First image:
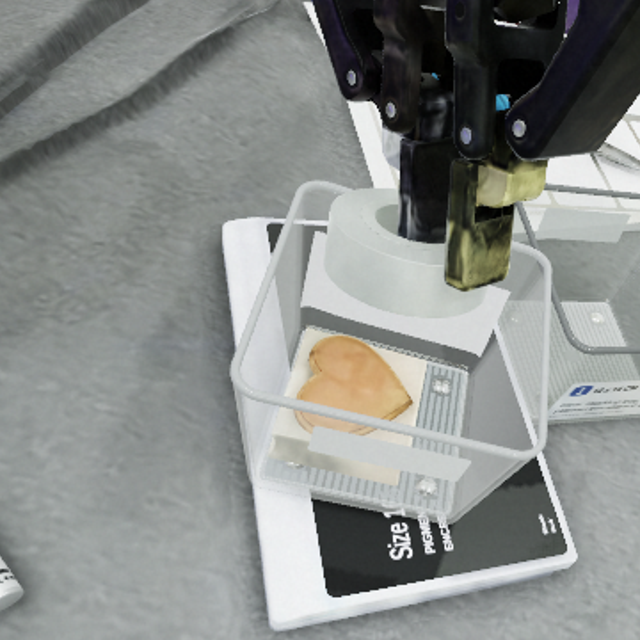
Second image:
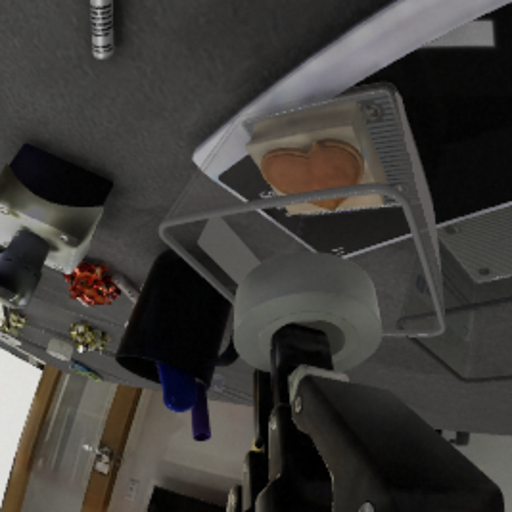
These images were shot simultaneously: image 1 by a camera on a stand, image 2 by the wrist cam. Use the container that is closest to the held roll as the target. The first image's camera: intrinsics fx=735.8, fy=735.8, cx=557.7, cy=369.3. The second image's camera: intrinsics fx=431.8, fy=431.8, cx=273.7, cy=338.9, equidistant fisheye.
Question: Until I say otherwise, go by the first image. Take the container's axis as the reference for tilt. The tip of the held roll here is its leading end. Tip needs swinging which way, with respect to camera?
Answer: Away from the camera.
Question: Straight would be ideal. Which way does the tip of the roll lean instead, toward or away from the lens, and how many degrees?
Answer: Toward the lens, 17°
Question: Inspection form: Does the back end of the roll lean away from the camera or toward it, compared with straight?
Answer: The back end leans 17° away from the camera.
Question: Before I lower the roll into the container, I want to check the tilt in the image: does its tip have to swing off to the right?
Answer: No
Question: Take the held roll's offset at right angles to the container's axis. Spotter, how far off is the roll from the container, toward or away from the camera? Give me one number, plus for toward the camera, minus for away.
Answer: -2 mm
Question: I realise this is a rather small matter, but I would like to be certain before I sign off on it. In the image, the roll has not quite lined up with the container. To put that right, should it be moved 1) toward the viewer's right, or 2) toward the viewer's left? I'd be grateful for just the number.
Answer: 1
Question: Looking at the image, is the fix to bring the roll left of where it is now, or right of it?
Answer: The fix is to bring it right.
